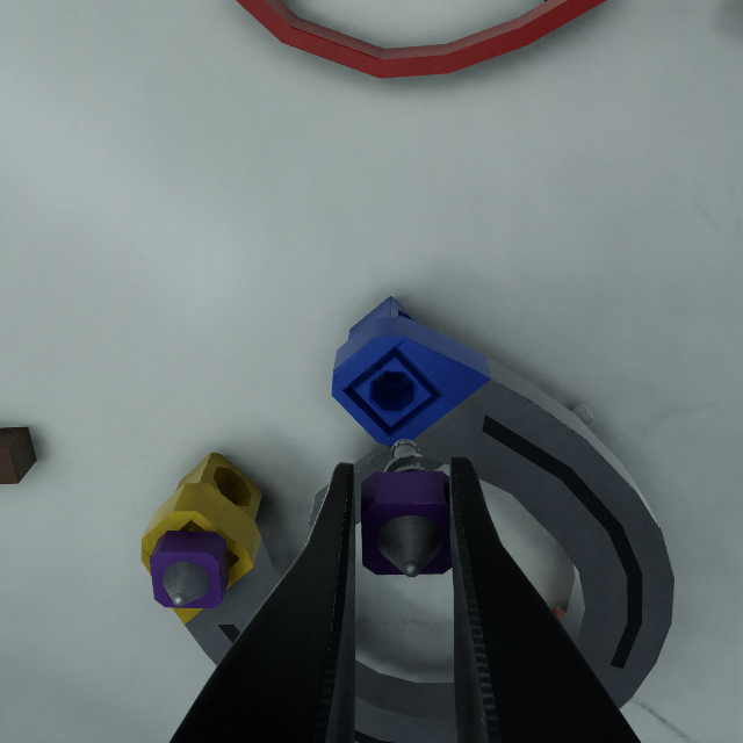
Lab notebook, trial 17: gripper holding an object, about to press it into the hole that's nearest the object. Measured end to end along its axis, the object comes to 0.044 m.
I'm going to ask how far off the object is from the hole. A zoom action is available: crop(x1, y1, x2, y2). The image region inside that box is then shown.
crop(270, 350, 470, 550)
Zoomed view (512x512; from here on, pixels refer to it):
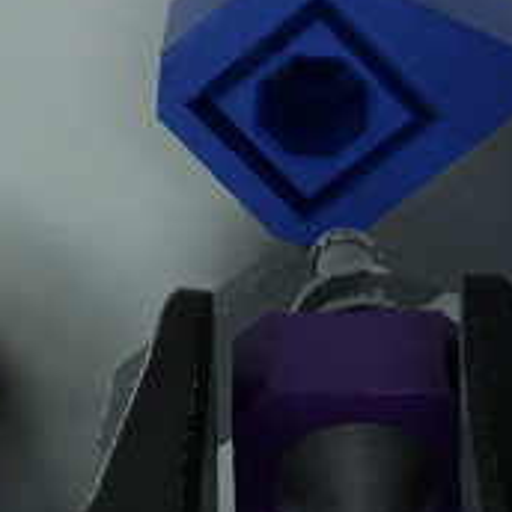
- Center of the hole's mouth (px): (314, 111)
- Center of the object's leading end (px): (343, 246)
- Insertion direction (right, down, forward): [0.03, -0.41, 0.91]
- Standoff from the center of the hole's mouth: 26.1 mm
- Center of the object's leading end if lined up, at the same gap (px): (313, 225)
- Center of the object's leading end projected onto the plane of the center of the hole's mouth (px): (341, 130)
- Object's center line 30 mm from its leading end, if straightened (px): (346, 418)

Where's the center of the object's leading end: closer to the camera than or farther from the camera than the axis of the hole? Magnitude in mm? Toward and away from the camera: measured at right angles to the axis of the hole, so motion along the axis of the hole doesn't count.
Farther, 2.4 mm

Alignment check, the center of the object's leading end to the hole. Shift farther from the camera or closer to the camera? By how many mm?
Closer, 2.4 mm

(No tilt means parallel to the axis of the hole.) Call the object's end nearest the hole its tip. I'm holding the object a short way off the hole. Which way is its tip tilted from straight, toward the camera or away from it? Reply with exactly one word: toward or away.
toward

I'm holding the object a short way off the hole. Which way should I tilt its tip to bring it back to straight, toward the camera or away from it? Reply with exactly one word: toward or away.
away

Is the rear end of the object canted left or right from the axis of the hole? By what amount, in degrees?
Right, 2 deg

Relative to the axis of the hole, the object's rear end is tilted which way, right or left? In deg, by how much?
Right, 2 deg

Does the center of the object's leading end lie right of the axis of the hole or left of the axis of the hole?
Right
